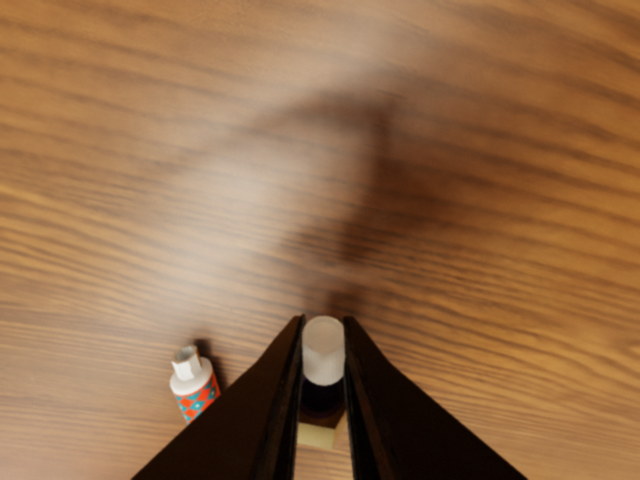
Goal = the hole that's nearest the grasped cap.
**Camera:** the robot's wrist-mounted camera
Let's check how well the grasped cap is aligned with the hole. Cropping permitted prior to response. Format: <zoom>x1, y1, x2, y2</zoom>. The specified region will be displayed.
<zoom>250, 330, 380, 460</zoom>
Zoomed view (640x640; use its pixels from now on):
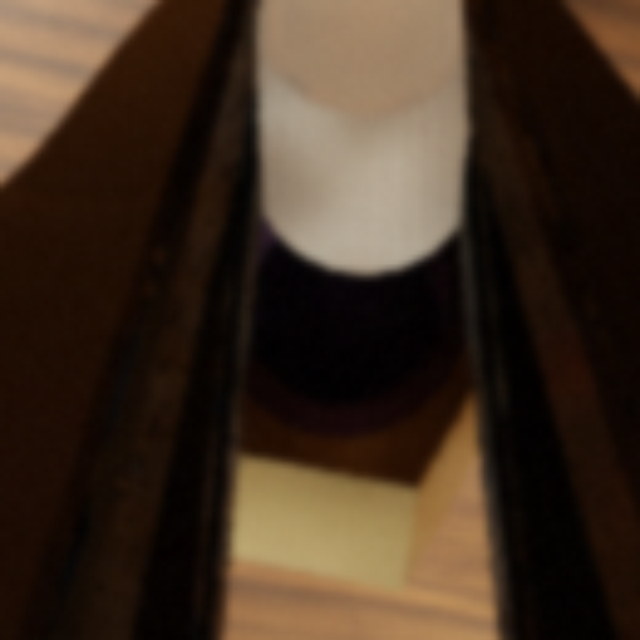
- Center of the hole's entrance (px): (340, 273)
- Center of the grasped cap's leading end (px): (363, 156)
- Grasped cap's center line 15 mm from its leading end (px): (365, 36)
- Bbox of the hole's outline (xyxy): [233, 163, 447, 402]
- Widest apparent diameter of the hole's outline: 240 px
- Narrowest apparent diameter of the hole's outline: 213 px
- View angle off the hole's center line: 21°
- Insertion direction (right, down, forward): [-0.01, 0.82, 0.57]
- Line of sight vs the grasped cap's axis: 31°
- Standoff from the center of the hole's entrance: 16.3 mm
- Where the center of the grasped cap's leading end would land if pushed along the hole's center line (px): (359, 248)
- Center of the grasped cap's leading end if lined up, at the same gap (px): (342, 182)

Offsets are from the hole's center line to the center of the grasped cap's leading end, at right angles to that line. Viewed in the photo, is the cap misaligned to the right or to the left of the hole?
Right

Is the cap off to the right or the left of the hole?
It's off to the right.

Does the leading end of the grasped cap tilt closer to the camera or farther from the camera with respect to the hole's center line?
Closer

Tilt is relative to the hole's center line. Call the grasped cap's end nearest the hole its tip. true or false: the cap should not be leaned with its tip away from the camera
false

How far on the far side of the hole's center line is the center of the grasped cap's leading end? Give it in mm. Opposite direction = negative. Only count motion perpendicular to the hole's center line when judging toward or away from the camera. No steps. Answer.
+2.0

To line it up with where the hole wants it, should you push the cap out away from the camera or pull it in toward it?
Pull in

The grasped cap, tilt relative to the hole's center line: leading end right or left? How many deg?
Right, 1°
